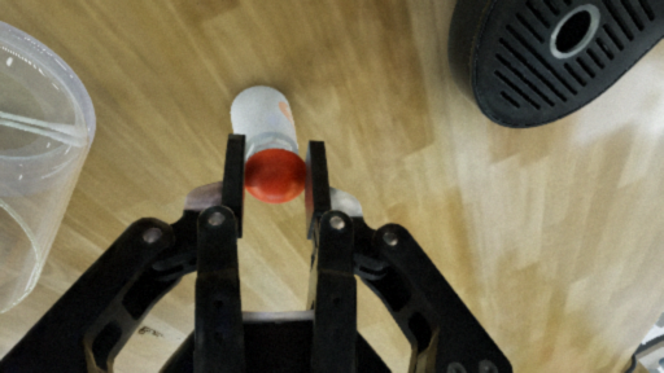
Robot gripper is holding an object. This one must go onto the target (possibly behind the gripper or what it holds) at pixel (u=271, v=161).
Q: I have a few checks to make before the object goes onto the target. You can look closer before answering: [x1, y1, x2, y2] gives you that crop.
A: [200, 90, 330, 220]
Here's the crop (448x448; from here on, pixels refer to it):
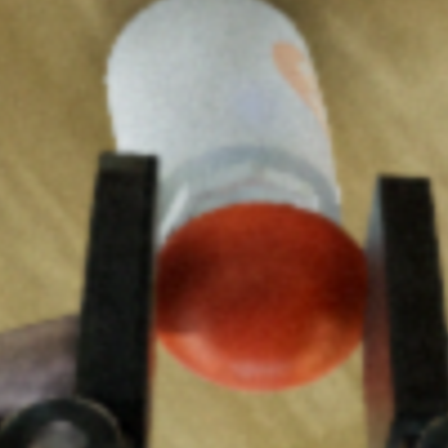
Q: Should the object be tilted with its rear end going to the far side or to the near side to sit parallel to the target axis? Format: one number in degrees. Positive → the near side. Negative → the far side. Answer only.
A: 0
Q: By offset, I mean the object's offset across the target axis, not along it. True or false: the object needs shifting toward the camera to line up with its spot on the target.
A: False
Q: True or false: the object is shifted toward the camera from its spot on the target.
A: True
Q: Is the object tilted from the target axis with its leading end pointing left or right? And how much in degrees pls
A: 7° right
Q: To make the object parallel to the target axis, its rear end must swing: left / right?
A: Right
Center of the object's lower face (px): (262, 289)
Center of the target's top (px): (247, 247)
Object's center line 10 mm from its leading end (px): (263, 339)
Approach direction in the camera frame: [-0.25, -0.64, 0.73]
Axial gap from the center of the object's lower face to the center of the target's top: 11.9 mm
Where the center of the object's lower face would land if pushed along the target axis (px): (251, 237)
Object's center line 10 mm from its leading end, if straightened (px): (273, 336)
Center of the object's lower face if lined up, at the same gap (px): (258, 299)
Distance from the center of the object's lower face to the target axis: 1.8 mm
